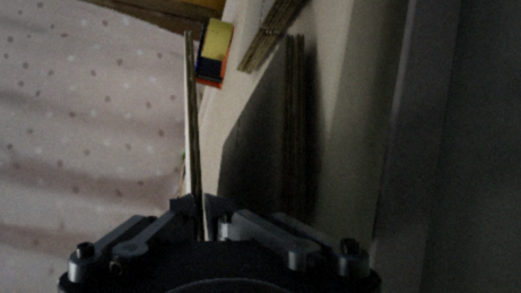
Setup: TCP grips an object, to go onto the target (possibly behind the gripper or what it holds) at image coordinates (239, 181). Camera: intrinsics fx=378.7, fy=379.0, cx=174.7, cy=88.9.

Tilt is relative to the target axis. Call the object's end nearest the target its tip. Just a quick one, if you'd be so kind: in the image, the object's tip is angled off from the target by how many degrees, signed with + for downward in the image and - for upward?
-14°
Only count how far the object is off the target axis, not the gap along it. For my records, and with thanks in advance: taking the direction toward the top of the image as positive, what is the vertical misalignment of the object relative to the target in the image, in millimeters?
-17.6 mm
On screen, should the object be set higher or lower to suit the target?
higher
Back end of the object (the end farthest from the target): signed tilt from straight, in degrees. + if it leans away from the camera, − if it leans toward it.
4°
